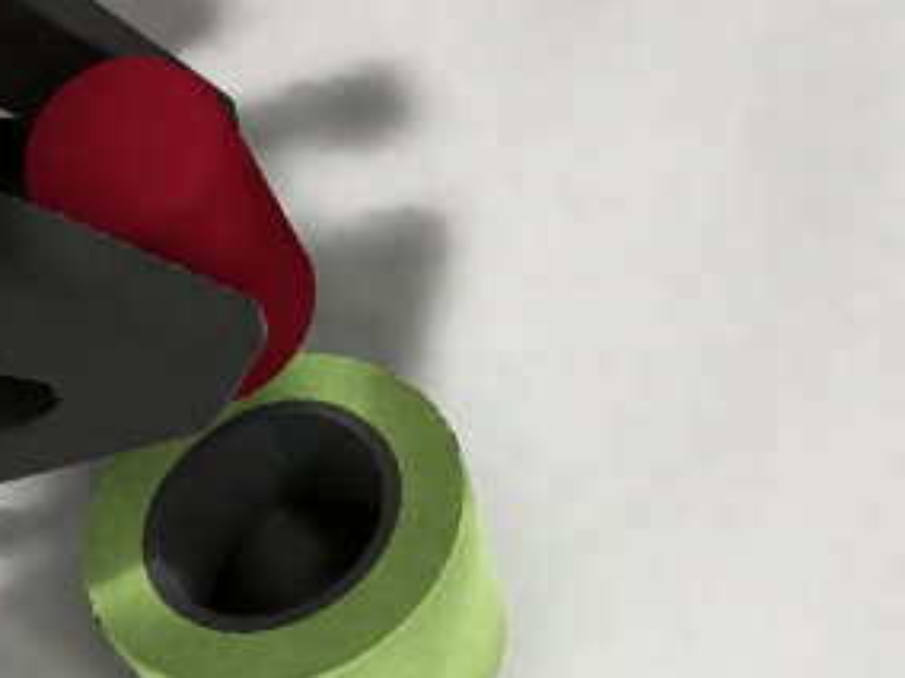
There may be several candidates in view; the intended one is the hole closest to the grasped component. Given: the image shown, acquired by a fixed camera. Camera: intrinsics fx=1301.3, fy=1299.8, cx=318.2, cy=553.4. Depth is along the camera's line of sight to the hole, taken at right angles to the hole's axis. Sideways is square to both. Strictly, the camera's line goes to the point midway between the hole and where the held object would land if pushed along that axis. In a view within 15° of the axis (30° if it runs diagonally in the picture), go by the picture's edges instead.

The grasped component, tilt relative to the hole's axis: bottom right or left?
right

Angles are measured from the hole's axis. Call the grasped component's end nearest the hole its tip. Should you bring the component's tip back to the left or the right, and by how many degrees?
The left, 6°

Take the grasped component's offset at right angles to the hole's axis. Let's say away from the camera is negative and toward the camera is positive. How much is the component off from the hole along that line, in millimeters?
-10.4 mm

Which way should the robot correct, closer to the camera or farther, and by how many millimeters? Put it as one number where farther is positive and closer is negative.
-10.4 mm

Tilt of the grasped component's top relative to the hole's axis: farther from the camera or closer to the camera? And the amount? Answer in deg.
13° closer

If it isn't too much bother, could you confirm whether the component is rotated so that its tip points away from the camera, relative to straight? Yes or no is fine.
Yes

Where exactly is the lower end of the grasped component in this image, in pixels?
(218, 312)

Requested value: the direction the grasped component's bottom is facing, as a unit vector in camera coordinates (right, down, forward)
[0.25, 0.28, 0.93]

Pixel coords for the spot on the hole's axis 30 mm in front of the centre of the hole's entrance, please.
(146, 284)

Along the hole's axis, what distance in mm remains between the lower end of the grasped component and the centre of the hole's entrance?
14.3 mm

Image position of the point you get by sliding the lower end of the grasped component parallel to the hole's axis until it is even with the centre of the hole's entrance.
(266, 412)
